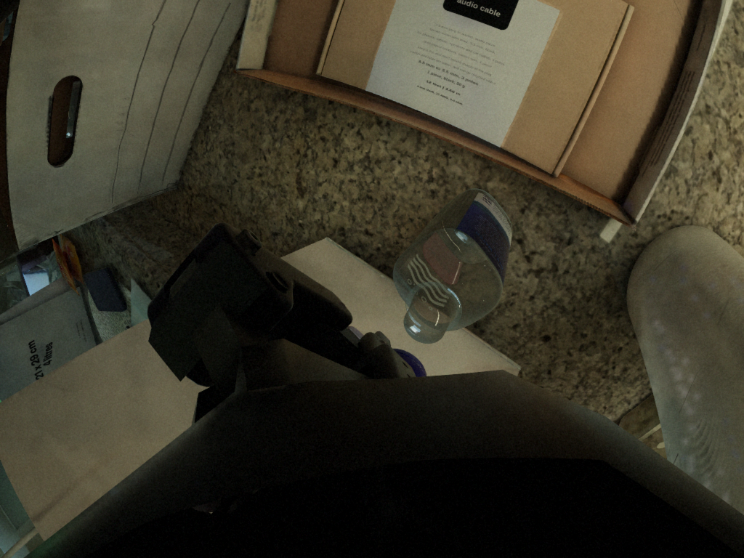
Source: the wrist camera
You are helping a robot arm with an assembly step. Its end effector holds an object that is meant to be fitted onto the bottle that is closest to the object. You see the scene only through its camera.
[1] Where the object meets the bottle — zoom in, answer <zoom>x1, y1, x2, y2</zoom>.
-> <zoom>330, 280, 500, 450</zoom>
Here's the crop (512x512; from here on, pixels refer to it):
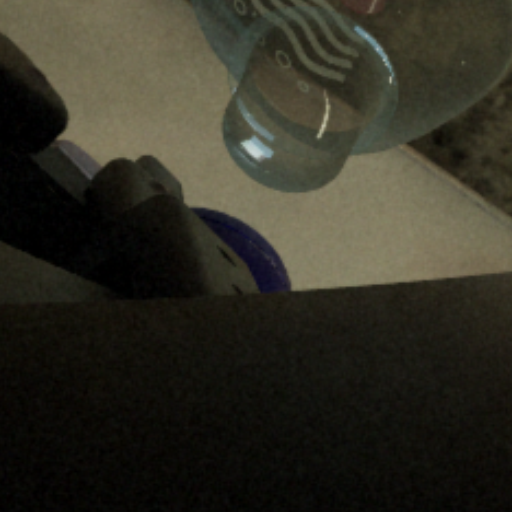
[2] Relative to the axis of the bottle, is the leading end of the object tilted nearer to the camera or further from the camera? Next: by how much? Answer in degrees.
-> 12.3° further
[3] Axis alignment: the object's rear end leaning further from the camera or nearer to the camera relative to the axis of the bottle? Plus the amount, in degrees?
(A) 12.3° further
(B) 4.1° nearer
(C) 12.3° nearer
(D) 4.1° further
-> C
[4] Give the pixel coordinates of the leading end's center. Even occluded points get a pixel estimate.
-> [201, 287]
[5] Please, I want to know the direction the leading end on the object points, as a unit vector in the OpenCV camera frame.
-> [0.32, -0.27, 0.91]
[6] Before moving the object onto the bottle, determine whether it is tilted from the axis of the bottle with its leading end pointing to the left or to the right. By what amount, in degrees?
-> 0.5° left
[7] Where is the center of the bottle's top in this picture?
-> [283, 139]
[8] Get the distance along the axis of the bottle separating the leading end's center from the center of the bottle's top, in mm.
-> 37.1
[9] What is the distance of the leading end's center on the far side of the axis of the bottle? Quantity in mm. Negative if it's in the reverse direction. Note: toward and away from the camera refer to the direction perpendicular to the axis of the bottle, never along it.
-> 3.7
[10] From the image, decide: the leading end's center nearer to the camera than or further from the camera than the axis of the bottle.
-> Further
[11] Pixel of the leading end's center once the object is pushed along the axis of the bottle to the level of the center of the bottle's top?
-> [274, 153]
